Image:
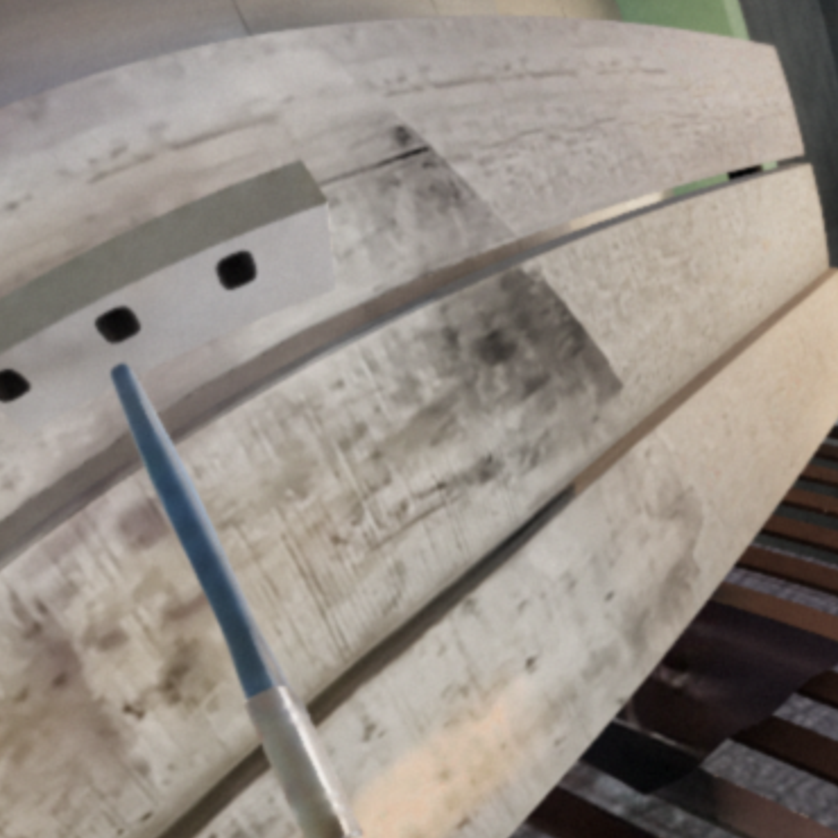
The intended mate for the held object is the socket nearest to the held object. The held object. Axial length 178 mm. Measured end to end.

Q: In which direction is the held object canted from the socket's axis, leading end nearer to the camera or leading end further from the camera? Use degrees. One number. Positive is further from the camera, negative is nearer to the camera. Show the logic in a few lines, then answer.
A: If it were straight, the held object would be seen about 59° from end-on
It's seen about 47° from end-on
Its rear end leans 59 - 47 = 12° nearer to the camera, so its leading end points further from the camera
So: 12
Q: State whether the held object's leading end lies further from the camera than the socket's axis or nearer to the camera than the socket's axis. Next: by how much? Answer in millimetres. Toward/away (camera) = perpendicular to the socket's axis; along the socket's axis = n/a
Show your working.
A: Leading end at [118, 366], socket at [118, 325]
Gap along the axis ≈ 8.8 mm
Pushed straight in, it lands at [107, 342]
Its miss has a component of 11.4 px further from the camera
Scale that way ≈ 1.94 px/mm
Offset = 11.4 / 1.94 = 5.9 mm
So: 5.9 mm further
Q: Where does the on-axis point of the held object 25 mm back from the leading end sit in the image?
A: [148, 431]
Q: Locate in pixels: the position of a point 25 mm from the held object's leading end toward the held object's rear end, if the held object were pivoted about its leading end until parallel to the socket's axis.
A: [150, 441]
